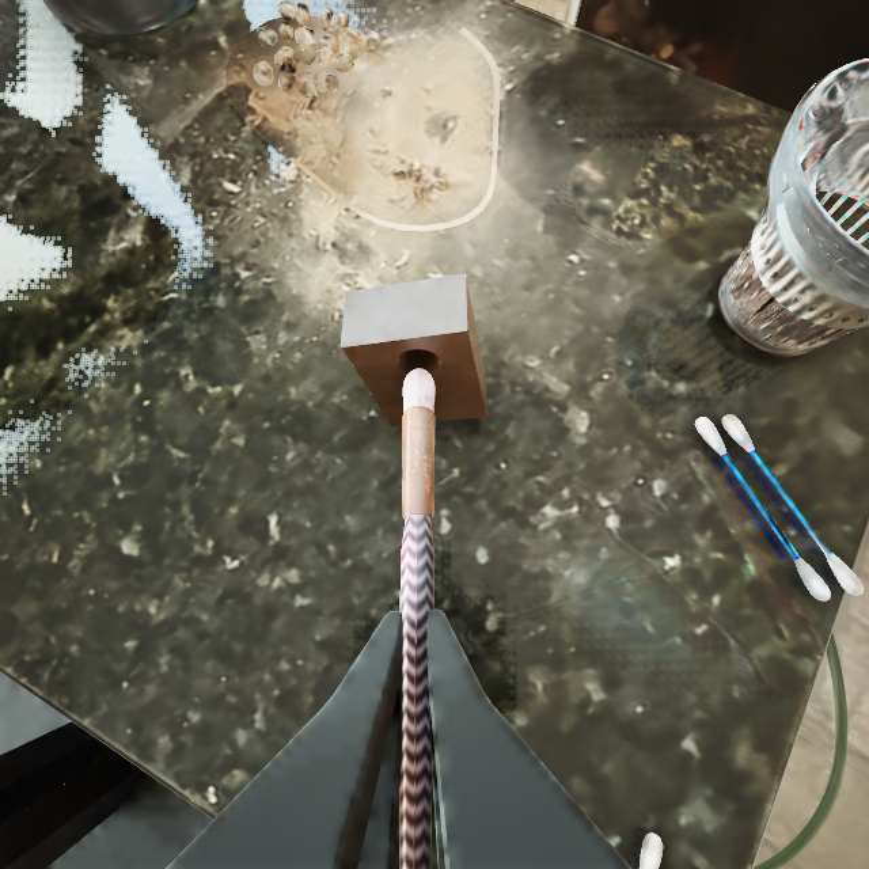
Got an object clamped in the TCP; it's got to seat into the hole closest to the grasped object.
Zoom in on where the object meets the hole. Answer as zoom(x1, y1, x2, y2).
zoom(330, 320, 490, 480)
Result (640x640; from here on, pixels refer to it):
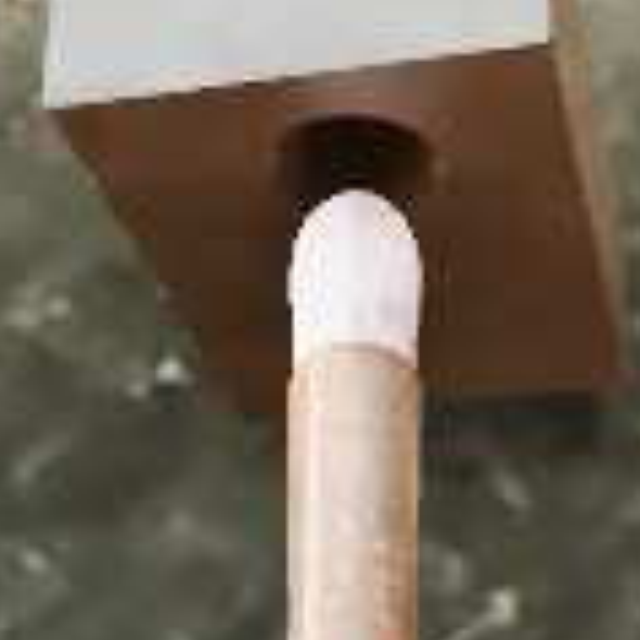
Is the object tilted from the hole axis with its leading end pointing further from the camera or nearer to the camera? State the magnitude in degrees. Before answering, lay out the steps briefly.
Leading end at [356, 201]
30 mm back along its center line: [353, 556]
If it were straight, that would be at [350, 570]
The difference has a component of 13.1 px nearer to the camera
At about 5.85 px/mm, that's 13.1 / 5.85 = 2.2 mm
Its back end leans asin(2.2 / 30) = 4° that way, so its leading end points further from the camera
Final answer: Further, 4 degrees
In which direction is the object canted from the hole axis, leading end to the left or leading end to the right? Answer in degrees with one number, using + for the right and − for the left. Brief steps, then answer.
Leading end at [356, 201]
30 mm back along its center line: [353, 556]
If it were straight, that would be at [350, 570]
The difference has a component of 3.0 px to the right
At about 14.85 px/mm, that's 3.0 / 14.85 = 0.2 mm
Its back end leans asin(0.2 / 30) = 0° that way
Final answer: 0
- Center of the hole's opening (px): [353, 169]
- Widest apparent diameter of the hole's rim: 176 px
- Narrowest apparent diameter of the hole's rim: 103 px
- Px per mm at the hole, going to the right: 13.2
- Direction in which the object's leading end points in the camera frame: [-0.01, -0.86, 0.51]
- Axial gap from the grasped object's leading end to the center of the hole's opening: 2.9 mm
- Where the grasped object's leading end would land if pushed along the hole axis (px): [357, 170]
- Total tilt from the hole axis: 4 degrees
